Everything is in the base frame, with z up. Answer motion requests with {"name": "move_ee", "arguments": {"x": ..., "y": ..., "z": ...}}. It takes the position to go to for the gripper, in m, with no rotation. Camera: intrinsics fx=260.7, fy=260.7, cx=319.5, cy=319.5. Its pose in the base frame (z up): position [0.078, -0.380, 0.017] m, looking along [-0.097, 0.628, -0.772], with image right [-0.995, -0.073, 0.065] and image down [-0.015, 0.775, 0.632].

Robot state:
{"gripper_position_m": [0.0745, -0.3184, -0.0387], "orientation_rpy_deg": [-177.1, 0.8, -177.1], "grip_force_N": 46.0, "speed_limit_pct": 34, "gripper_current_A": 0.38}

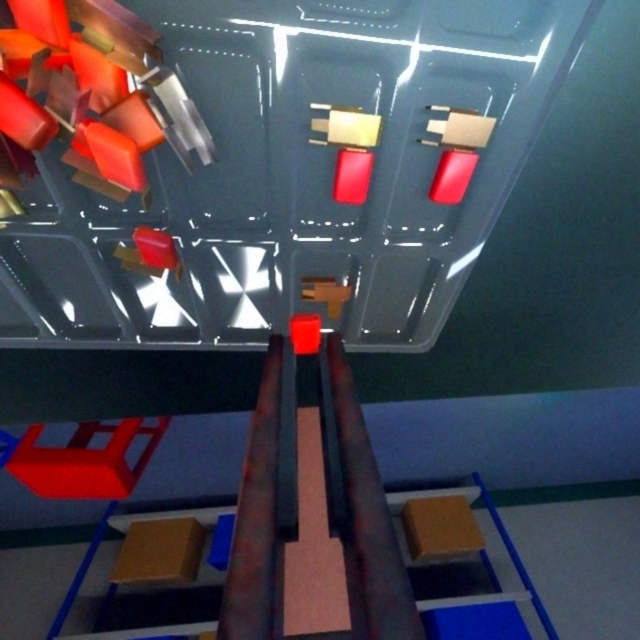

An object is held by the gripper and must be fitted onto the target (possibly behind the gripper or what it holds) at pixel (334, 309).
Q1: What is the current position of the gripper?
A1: [0.0745, -0.3184, -0.0387]
